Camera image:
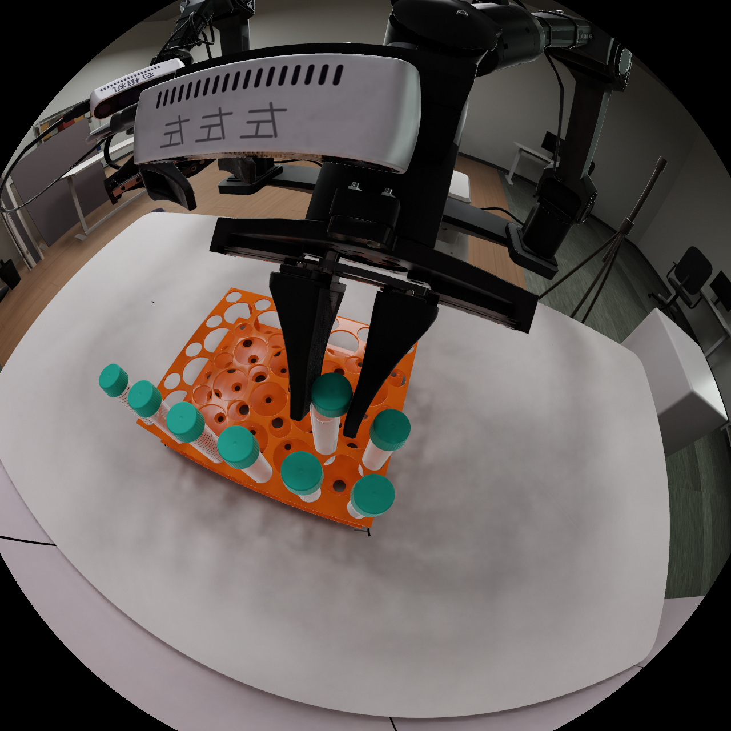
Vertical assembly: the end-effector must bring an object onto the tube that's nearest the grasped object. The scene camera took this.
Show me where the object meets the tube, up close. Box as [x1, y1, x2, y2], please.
[290, 370, 390, 470]
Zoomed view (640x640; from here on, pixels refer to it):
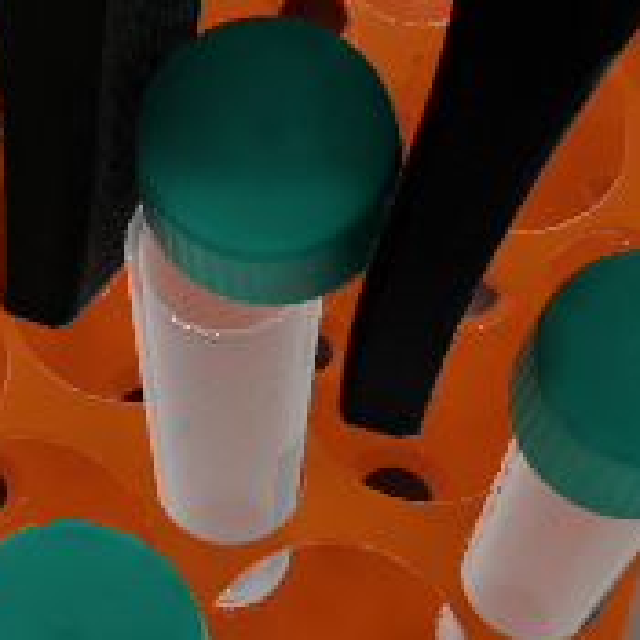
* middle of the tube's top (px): (226, 248)
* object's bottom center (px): (271, 179)
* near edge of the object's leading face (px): (269, 308)
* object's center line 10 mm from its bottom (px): (266, 138)
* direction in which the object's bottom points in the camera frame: [-0.07, 0.41, 0.91]
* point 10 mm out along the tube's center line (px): (226, 193)
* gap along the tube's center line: 4.0 mm
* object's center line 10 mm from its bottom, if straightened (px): (275, 119)
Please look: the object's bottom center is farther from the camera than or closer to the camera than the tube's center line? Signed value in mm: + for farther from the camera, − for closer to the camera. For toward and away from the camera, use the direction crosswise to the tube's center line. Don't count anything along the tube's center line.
4.5
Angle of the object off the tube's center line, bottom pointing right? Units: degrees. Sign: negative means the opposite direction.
3
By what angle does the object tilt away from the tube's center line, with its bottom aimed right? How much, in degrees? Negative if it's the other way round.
3
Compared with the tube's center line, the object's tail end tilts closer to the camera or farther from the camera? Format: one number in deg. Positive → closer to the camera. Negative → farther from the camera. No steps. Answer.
9
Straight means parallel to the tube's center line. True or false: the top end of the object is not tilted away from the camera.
True
